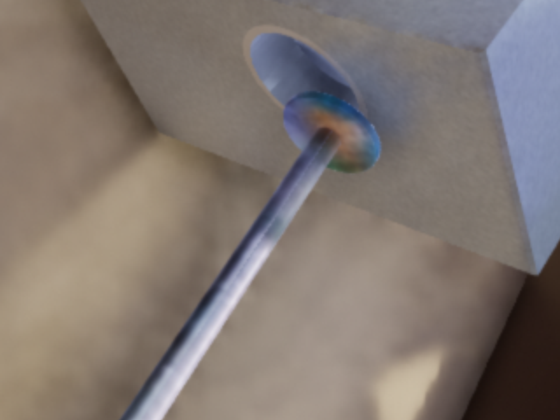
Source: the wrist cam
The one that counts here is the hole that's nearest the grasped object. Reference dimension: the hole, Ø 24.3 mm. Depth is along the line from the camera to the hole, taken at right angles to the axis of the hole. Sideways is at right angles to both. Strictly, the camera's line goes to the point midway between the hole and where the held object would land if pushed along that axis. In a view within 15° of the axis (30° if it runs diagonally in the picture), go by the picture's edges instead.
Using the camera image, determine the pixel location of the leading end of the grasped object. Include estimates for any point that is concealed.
(333, 129)
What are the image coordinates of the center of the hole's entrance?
(304, 83)
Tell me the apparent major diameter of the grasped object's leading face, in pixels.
106
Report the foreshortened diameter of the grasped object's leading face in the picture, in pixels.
60
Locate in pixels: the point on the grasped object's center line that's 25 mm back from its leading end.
(263, 235)
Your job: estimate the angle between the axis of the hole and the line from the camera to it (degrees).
62.0
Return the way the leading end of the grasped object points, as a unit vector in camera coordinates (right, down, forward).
[0.44, -0.68, 0.58]
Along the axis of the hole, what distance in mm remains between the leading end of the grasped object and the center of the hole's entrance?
4.9 mm
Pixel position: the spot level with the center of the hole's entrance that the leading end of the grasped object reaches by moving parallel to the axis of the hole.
(349, 110)
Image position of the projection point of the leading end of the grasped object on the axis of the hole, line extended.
(288, 102)
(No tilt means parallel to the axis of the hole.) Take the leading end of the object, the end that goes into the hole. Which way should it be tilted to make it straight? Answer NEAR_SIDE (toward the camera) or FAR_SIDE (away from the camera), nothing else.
NEAR_SIDE
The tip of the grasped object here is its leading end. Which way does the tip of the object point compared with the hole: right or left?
Left
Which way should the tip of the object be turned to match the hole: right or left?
Right
